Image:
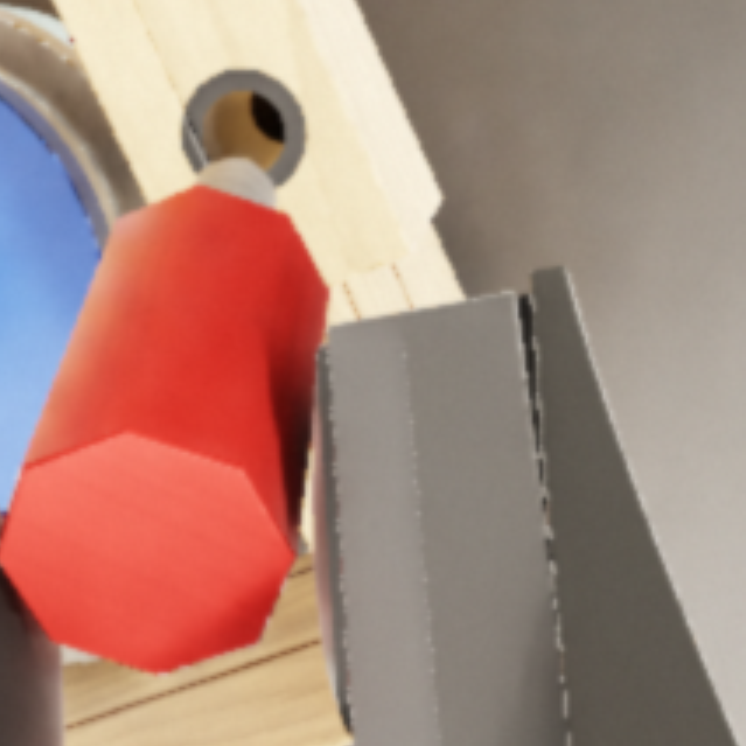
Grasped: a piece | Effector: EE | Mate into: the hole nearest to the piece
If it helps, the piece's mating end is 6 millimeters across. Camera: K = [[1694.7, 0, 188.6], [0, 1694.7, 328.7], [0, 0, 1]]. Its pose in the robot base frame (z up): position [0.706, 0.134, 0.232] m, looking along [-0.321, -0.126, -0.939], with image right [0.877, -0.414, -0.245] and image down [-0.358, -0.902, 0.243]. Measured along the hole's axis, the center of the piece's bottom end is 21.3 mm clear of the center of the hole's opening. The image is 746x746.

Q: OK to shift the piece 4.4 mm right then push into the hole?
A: Not yet. That move goes the wrong way. Swing the piece's back end 6 degrees left and 15 degrees up in the image, pivoting on its leading end. Move the piece 4.4 mm left. Then push it straight in.

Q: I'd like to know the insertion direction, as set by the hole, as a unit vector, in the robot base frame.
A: [0.00, 0.00, -1.00]

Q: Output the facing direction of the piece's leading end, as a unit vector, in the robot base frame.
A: [0.01, 0.28, -0.96]

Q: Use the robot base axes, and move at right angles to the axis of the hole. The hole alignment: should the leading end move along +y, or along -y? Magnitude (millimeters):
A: 1.9 mm +y

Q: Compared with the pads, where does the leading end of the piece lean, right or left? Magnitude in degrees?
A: 1 degree left

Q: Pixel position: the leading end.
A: (239, 174)

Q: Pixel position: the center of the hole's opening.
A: (243, 133)

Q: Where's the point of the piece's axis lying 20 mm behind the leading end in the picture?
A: (206, 306)

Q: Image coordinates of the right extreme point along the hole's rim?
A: (285, 135)

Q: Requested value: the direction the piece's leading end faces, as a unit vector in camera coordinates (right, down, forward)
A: [0.13, -0.49, 0.86]

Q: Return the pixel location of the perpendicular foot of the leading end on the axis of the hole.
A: (180, 172)

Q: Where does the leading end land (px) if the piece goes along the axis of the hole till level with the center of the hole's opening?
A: (294, 135)
